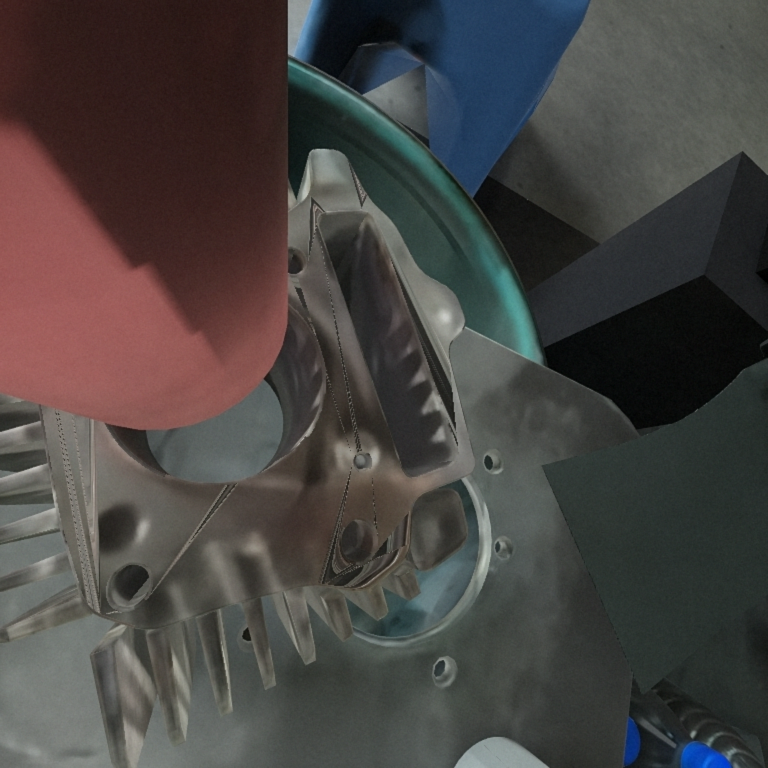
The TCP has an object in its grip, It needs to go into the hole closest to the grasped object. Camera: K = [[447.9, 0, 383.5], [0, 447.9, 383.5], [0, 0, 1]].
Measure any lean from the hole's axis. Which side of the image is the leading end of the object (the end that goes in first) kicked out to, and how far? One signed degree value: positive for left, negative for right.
-9.0°

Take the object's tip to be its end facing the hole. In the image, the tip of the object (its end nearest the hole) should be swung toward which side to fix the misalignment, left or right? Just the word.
left

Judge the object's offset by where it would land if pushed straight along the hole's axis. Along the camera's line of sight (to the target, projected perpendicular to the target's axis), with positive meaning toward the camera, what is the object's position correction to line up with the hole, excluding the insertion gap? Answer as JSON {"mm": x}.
{"mm": 9.9}

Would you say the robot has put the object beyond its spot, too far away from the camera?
Yes

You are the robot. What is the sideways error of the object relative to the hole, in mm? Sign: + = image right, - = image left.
-9.2 mm

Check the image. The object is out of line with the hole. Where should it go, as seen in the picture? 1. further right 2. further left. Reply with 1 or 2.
1

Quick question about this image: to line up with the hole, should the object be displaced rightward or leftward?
It should be displaced rightward.
